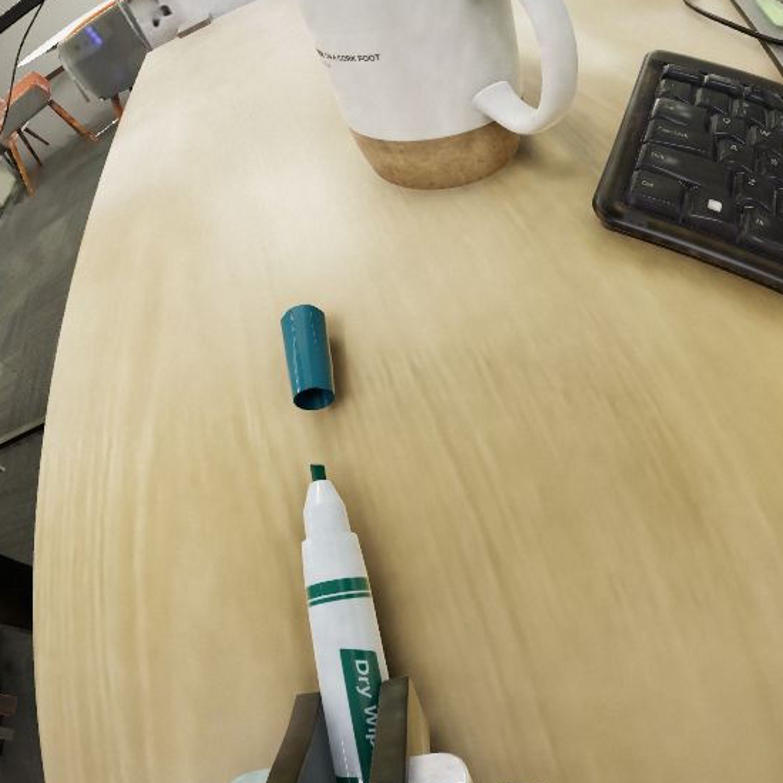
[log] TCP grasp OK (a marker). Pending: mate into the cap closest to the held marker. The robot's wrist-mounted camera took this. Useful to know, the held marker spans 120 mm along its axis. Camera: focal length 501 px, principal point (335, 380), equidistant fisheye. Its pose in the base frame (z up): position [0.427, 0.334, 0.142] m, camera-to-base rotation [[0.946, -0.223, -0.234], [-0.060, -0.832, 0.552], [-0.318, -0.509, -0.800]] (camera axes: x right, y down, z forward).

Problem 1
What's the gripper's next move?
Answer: Swing the marker's back end 3° toward the camera, pivoting on its leading end. Shift the marker 2.2 mm right and 3.9 mm away from the camera. Then push it straight in.
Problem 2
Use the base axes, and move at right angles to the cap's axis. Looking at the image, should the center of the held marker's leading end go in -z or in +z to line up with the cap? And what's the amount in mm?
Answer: 4.4 mm -z
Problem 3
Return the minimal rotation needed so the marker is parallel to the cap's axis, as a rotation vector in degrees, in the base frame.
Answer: [-3, 0, 0]
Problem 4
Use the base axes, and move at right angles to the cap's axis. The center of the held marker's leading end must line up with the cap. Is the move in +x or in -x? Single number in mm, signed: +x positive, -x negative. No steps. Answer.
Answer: 0.9
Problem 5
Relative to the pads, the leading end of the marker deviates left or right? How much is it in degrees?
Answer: 1° right
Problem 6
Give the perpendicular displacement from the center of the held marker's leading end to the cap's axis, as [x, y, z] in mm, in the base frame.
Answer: [0.9, 0.0, -4.4]
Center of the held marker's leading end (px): (315, 461)
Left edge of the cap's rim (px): (294, 401)
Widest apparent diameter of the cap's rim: 39 px
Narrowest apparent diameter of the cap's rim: 22 px
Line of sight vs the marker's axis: 67°
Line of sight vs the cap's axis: 56°
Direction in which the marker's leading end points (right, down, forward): [-0.16, -0.83, 0.53]
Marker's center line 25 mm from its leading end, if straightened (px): (326, 541)
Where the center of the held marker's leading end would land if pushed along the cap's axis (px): (306, 393)
